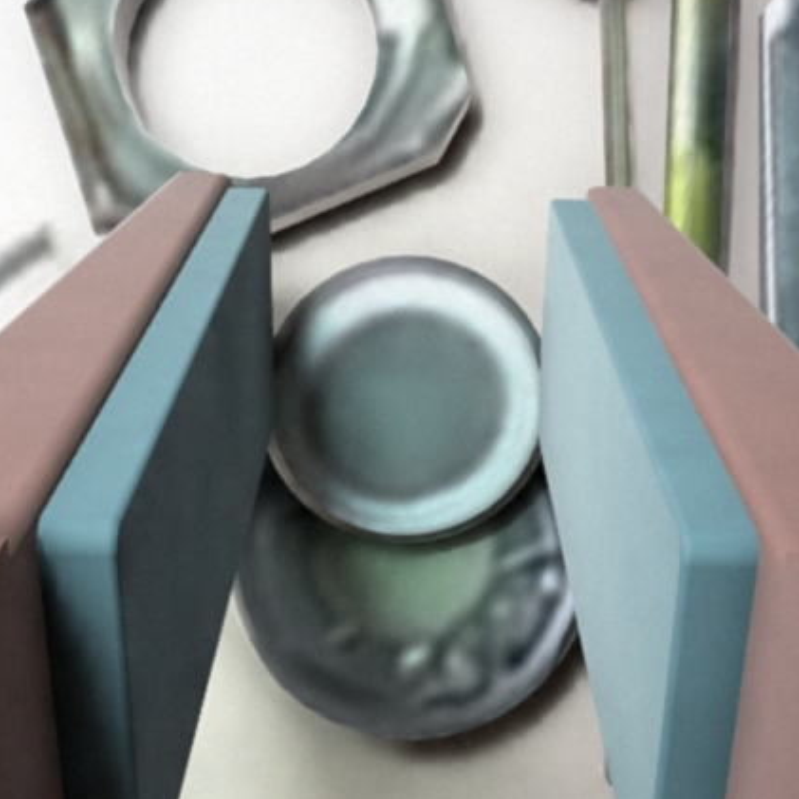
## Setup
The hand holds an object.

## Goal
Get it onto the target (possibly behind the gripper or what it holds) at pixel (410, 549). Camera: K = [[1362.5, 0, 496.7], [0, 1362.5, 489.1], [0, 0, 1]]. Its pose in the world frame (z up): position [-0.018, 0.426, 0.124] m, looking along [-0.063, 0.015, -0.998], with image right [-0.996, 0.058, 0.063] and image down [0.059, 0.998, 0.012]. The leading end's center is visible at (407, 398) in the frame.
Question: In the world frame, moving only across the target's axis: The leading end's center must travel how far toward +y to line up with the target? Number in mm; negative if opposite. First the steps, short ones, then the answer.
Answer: Move to the right ≈ 0.3 mm, along [-1.00, 0.06, 0.00]
Move toward the bottom of the picture ≈ 12.8 mm, along [0.06, 1.00, 0.00]
y: 0.3 × 0.06 + 12.8 × 1.0 = 12.8 mm
=> 12.8
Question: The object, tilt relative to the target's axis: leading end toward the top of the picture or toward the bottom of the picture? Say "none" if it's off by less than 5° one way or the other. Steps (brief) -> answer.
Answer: Leading end at (407, 398)
10 mm back along its center line: (407, 420)
If it were straight, that would be at (407, 391)
The difference has a component of 29.4 px toward the bottom of the picture
At about 13.11 px/mm, that's 29.4 / 13.11 = 2.2 mm
Its rear end leans asin(2.2 / 10) = 13° that way, so its leading end points toward the top of the picture
=> Up
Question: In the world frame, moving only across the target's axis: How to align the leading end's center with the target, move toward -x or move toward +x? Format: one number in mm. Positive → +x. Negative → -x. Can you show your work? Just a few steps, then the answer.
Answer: Move to the right ≈ 0.3 mm, along [-1.00, 0.06, 0.00]
Move toward the bottom of the picture ≈ 12.8 mm, along [0.06, 1.00, 0.00]
x: 0.3 × -1.0 + 12.8 × 0.06 = 0.5 mm
=> 0.5
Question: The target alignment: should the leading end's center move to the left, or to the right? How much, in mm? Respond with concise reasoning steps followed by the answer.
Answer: Leading end at (407, 398), target at (410, 549)
Gap along the axis ≈ 3.5 mm
Pushed straight on, it lands at (407, 400)
Its miss has a component of 3.1 px to the left
Scale that way ≈ 11.62 px/mm
Offset = 3.1 / 11.62 = 0.3 mm
=> Right, 0.3 mm
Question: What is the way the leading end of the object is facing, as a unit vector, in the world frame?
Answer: [-0.01, -0.22, -0.97]
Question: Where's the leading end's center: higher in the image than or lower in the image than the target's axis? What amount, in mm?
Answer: Higher, 12.8 mm
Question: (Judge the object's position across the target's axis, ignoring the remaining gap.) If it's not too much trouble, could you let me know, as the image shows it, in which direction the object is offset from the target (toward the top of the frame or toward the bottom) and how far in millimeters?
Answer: Toward the top of the frame, 12.8 mm
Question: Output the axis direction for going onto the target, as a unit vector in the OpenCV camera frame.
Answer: [-0.06, -0.01, 1.00]
